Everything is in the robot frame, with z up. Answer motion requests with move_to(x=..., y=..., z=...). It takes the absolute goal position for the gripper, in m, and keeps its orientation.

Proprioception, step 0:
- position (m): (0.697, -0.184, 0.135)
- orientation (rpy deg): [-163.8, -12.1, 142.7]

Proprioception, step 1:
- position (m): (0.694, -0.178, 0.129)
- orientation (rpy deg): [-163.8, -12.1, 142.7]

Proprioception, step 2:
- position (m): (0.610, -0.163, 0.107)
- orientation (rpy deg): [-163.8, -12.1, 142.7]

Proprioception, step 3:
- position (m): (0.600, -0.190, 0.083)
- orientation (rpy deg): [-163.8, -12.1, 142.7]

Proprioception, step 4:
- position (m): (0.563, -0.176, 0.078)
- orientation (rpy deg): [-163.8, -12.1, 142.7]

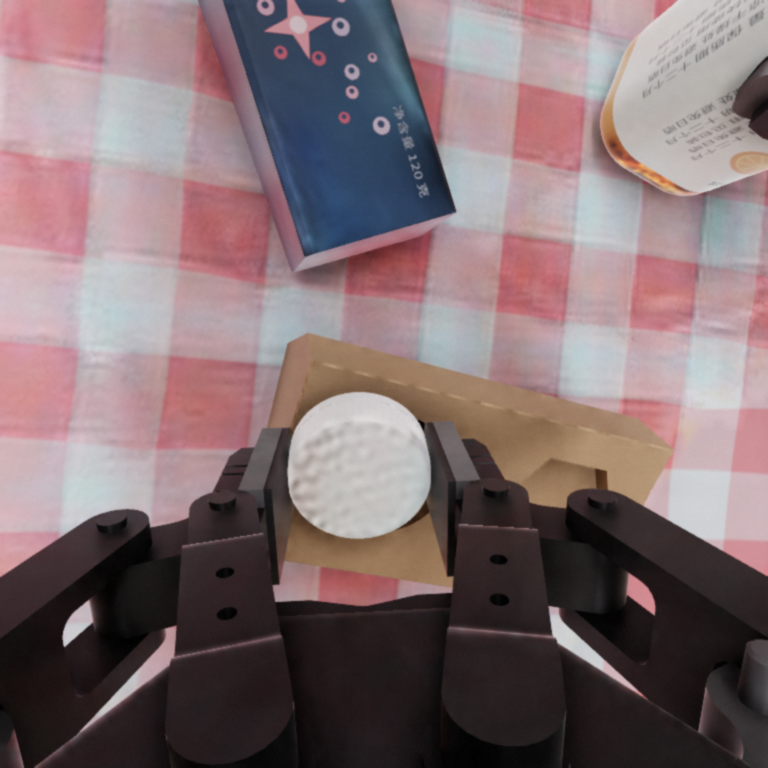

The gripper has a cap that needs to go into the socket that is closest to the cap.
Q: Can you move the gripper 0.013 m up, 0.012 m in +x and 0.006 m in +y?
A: move_to(x=0.575, y=-0.170, z=0.091)

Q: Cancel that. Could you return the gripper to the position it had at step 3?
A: move_to(x=0.600, y=-0.190, z=0.083)
